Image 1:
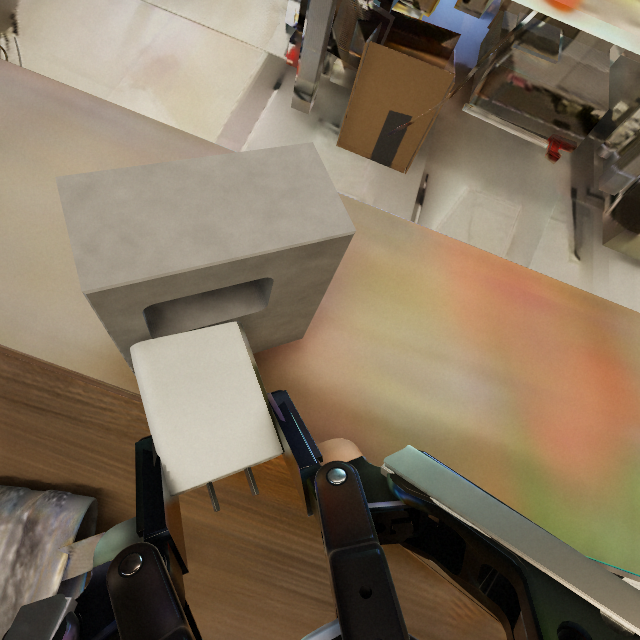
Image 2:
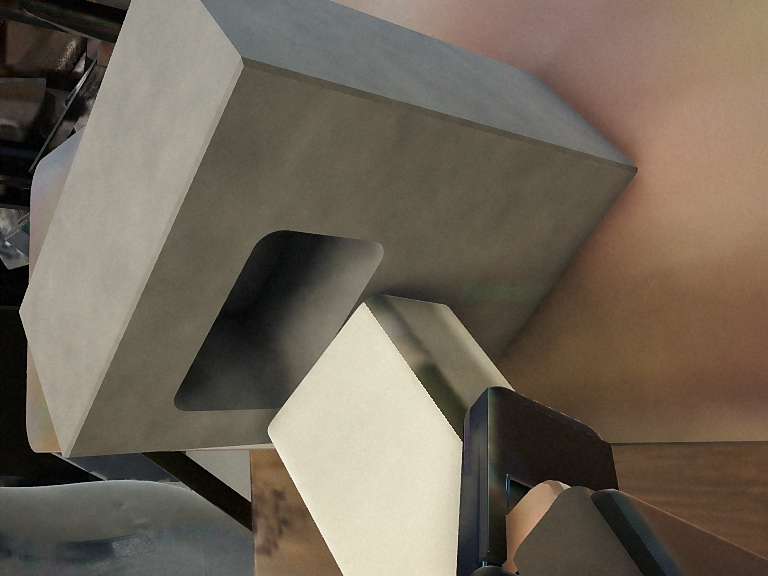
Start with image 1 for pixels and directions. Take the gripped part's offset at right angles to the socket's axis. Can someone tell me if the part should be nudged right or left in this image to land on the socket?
It should be nudged right.
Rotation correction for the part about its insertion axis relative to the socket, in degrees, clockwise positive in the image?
-5.6
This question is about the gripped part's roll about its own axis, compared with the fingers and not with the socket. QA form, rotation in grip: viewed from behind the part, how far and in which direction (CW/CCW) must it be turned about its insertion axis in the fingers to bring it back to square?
9.0° CCW
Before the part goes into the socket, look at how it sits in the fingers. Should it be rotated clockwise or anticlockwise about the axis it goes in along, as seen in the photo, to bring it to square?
It should be rotated anticlockwise.
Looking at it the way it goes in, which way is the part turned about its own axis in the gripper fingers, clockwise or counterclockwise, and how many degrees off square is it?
9.0° clockwise
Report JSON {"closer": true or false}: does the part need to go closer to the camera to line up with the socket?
{"closer": true}
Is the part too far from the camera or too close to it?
Too far from the camera, by 21.3 mm.
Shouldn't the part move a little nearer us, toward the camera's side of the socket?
Yes
